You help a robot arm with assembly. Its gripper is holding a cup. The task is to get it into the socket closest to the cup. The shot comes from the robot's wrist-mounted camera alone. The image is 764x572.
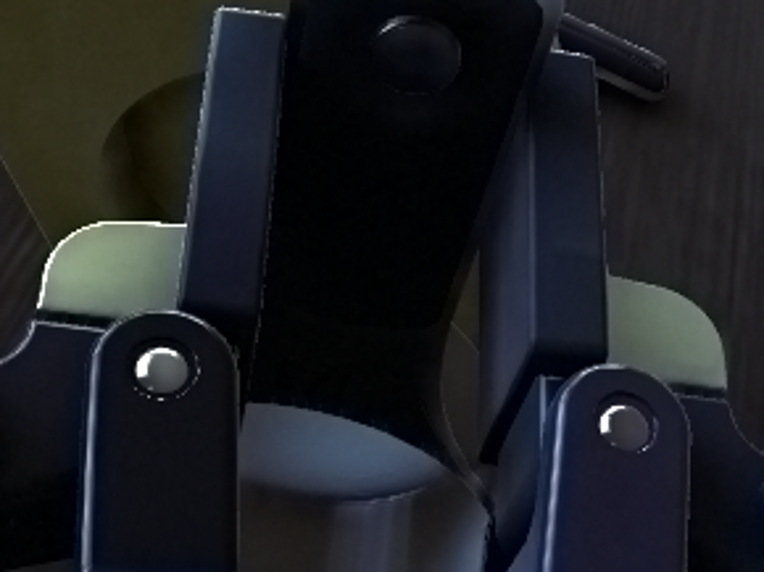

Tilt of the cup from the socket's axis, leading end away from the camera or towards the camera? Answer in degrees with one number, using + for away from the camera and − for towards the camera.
-0.2

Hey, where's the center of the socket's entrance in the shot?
(275, 217)

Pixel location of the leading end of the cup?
(310, 386)

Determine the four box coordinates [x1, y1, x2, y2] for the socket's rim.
[96, 68, 462, 342]

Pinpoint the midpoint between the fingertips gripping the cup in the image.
(389, 97)

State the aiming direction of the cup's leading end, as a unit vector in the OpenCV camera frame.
[0.17, -0.73, 0.67]

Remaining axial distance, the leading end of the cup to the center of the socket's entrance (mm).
34 mm

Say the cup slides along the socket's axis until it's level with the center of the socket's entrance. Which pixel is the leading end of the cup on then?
(348, 234)
